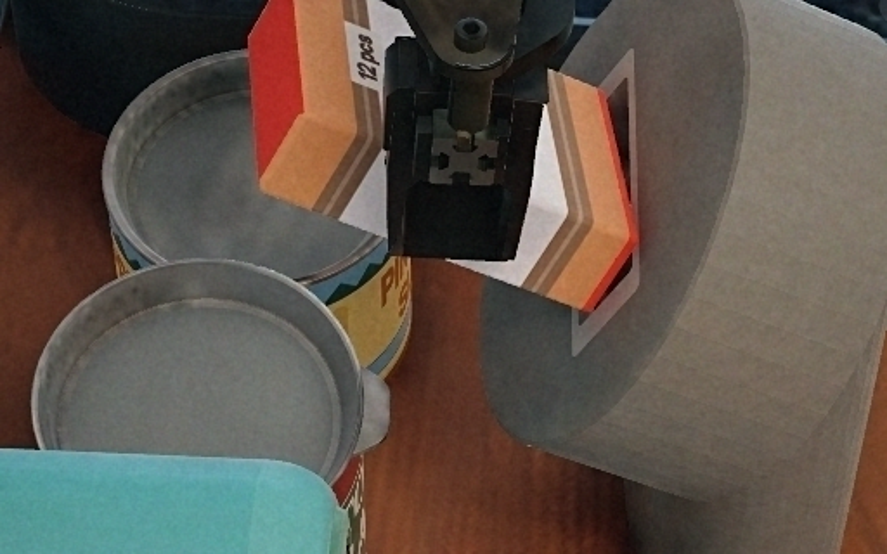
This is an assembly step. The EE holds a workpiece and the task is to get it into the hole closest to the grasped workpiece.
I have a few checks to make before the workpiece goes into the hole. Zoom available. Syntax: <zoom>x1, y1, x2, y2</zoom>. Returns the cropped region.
<zoom>200, 0, 750, 550</zoom>
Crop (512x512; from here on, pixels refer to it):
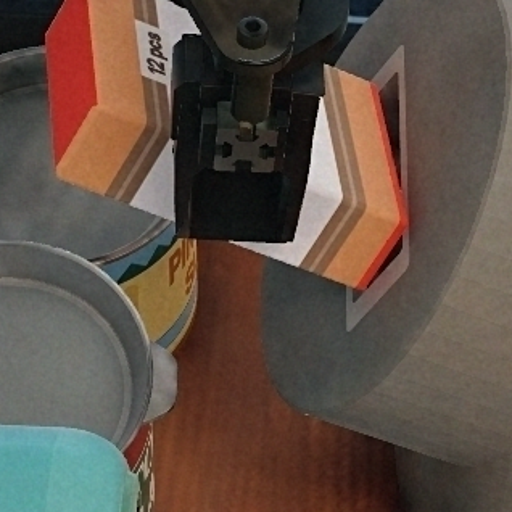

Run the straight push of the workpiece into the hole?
Not yet. Turn the workpiece 13.8° clockwise, as seen from its back end. Then slide it straight in.

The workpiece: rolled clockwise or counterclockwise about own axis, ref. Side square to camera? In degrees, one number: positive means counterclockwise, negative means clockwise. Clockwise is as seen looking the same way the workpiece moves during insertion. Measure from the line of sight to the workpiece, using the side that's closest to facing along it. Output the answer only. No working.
-32.0

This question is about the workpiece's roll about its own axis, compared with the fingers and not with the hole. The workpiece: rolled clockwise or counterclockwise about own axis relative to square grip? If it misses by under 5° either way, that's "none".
counterclockwise
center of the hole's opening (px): [375, 185]
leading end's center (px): [371, 186]
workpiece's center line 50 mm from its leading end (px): [161, 105]
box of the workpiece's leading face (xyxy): [334, 84, 412, 293]
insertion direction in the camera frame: [0.87, 0.31, 0.37]
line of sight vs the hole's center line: 65.7°
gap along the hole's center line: 0.7 mm
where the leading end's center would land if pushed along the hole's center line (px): [374, 187]
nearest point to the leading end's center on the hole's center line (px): [372, 184]
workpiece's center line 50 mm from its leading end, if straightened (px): [160, 106]
